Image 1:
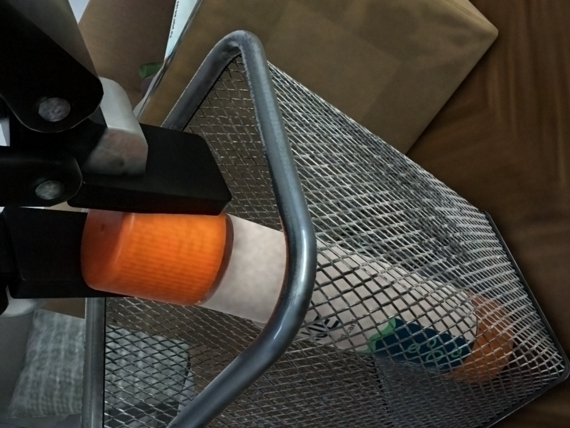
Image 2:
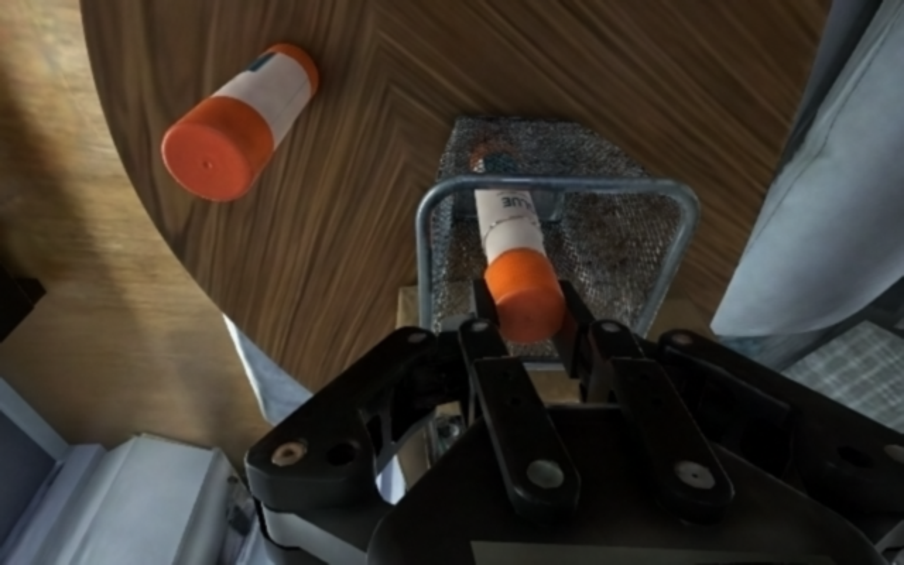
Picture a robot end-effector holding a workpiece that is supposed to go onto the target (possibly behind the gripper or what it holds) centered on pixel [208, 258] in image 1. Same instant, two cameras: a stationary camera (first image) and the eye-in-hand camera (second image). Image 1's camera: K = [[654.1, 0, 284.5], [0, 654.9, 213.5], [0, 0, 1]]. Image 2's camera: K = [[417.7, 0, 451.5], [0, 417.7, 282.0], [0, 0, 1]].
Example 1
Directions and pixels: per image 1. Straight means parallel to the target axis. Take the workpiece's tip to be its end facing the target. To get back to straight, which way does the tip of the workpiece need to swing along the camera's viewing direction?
Toward the camera

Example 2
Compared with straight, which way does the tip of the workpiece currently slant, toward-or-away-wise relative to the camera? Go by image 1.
Away from the camera

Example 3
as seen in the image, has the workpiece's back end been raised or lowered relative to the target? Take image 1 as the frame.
it's been lowered.

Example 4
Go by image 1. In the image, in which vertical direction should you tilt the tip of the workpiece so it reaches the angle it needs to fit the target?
Down
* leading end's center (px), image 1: (196, 249)
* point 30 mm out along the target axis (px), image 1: (92, 223)
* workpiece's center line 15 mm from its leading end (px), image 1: (140, 237)
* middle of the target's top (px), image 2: (519, 270)
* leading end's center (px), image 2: (518, 278)
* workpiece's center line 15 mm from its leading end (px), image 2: (524, 301)
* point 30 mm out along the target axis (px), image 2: (532, 325)
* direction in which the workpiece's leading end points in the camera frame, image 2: [-0.02, -0.58, 0.81]
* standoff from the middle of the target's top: 3.8 mm
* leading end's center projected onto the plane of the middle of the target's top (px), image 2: (517, 272)
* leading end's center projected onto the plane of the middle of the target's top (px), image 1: (210, 253)

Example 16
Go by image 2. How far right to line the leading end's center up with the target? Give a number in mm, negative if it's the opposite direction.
1.0
